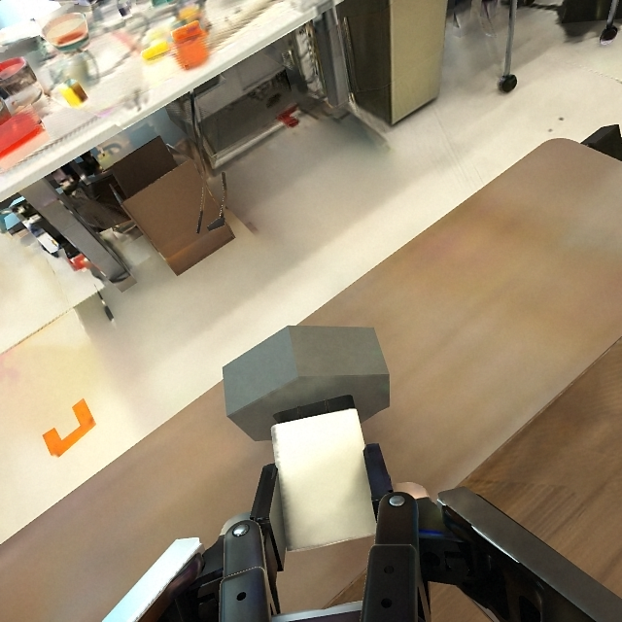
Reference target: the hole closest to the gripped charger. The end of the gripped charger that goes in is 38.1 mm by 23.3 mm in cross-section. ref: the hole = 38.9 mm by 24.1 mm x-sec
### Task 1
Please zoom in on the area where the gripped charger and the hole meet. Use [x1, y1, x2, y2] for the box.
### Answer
[190, 340, 460, 610]
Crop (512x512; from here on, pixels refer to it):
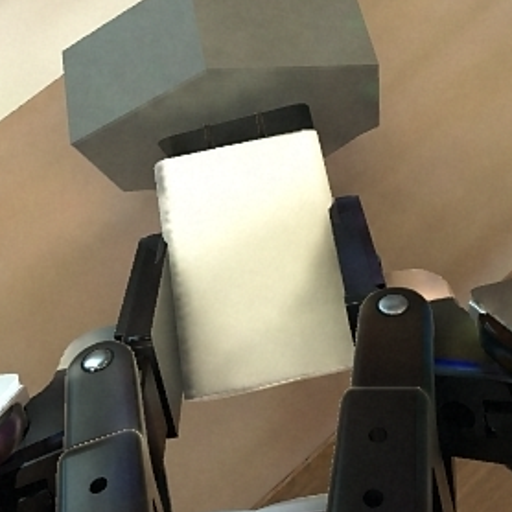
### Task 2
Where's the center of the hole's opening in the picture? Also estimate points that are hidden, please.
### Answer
[238, 135]
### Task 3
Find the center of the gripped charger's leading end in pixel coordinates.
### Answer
[233, 121]
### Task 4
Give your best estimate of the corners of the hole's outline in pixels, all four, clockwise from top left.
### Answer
[154, 140], [307, 100], [315, 132], [176, 167]
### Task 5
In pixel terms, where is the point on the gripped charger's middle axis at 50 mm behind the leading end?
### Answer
[275, 347]
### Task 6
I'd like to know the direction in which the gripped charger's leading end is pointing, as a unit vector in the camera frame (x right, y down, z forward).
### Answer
[-0.18, -0.84, 0.51]
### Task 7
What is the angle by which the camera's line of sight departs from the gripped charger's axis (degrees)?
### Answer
72°
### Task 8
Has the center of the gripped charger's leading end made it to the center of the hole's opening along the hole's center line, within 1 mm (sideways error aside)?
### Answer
yes
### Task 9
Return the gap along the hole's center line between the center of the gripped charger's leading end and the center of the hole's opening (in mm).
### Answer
0.4 mm
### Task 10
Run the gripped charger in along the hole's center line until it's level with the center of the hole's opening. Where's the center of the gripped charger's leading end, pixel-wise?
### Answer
[232, 119]
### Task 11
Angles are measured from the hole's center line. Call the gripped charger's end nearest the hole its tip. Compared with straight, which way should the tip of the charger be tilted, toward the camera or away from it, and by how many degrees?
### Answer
Away from the camera, 3°
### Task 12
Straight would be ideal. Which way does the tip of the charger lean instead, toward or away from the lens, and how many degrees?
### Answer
Toward the lens, 3°
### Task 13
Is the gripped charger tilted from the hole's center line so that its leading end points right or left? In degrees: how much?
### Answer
right, 1°
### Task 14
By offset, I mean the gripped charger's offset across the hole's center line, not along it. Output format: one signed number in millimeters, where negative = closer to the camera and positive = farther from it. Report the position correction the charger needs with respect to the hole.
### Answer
12.4
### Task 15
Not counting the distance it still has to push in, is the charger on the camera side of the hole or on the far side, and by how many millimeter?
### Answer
On the camera side, 12.4 mm.
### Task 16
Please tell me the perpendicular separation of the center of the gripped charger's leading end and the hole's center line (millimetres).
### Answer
12.4 mm
